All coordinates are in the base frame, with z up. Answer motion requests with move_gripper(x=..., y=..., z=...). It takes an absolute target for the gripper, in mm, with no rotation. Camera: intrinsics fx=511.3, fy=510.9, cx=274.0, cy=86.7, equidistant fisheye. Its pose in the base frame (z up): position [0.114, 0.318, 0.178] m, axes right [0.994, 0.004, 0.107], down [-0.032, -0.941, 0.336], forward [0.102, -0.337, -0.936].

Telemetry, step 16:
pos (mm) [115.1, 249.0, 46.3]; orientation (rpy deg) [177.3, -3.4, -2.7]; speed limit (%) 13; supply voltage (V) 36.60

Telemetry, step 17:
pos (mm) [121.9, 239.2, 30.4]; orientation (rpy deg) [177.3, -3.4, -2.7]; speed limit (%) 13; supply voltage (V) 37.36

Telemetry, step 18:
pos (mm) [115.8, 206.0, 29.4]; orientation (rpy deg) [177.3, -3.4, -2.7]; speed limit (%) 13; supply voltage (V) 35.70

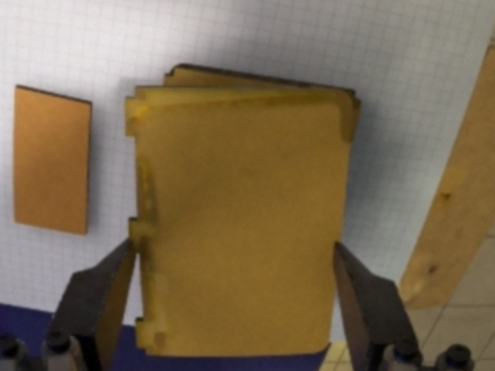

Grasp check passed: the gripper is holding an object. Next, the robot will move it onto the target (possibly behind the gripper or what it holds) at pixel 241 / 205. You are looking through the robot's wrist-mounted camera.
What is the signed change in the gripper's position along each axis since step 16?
[0.7, -43.0, -16.9]

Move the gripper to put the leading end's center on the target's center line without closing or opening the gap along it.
move_gripper(x=119.1, y=202.8, z=29.4)
